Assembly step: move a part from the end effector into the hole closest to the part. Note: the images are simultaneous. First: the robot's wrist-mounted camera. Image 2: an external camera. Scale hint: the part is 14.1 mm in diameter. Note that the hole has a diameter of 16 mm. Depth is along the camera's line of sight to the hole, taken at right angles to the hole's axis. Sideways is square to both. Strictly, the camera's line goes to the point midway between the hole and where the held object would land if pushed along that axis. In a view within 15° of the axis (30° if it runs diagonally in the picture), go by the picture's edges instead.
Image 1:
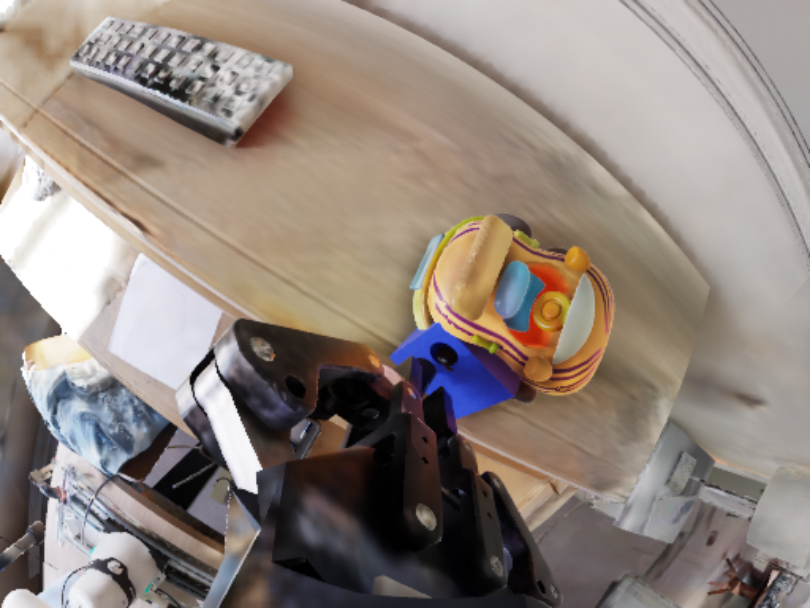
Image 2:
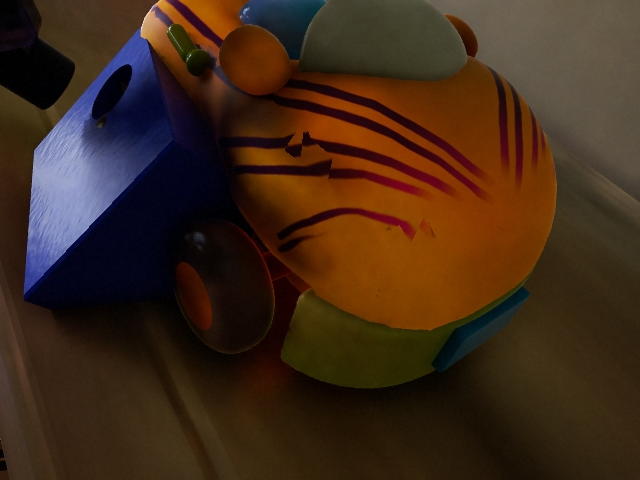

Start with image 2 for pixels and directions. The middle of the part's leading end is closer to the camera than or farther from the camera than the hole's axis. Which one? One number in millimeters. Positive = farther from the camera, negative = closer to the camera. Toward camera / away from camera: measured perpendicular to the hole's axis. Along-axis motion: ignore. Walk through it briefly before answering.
Image 2: leading end at (58,86), hole at (111,91)
Image 1: leading end at (424,367), hole at (443,354)
Let g be the gap along the axis, d the offset away from image 2's camera, and s the offset downward in image 2
s ≈ 6.0 mm
In image 2 it looks 10.1 mm out along the axis: 0.95 g + 0.3 d - 0.01 s = 10.1
In image 1 it looks -4.9 mm across the axis (right is positive): -1.0 d + 0.04 s = -4.9
Solving: g = 9.1 mm, d = 5.1 mm
So: 5.1
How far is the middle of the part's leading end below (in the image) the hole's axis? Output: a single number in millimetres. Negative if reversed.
6.0
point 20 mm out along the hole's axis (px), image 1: (427,380)
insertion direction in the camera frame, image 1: [0.46, -0.53, 0.71]
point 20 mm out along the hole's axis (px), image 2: (31,37)
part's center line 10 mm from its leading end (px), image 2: (17,59)
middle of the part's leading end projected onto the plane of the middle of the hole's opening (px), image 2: (92,107)
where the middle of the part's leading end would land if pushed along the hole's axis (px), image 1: (431,356)
